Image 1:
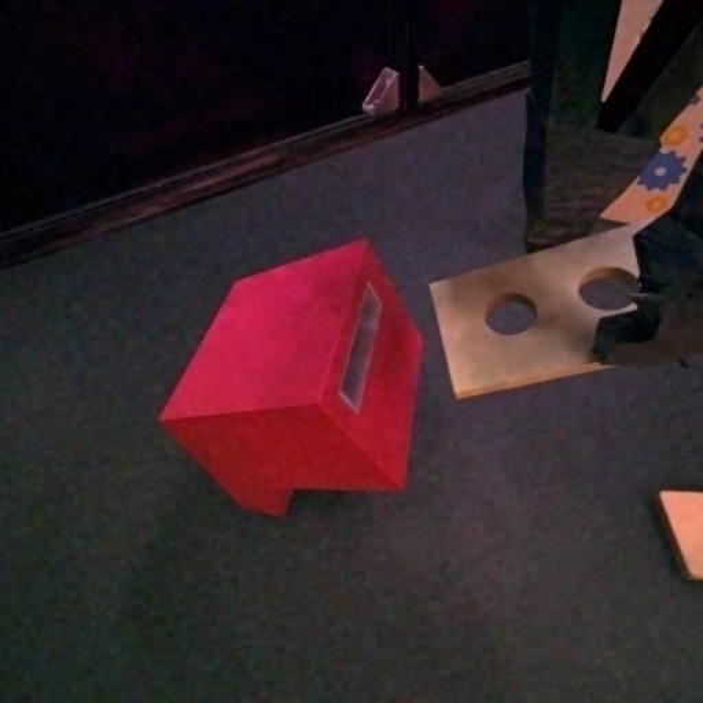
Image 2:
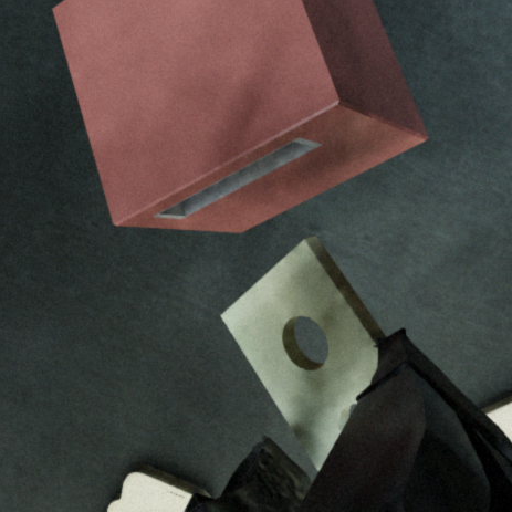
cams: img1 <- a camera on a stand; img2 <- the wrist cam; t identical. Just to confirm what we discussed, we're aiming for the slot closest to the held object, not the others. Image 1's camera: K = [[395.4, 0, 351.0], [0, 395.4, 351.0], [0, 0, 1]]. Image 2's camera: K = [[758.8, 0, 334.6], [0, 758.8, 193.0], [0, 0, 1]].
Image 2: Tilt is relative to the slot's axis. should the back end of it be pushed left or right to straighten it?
left
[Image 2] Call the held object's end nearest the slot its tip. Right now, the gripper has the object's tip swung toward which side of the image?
Left
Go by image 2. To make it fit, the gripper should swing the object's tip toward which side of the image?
Right
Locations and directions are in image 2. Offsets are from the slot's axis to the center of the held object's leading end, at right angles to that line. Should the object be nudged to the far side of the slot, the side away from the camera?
No
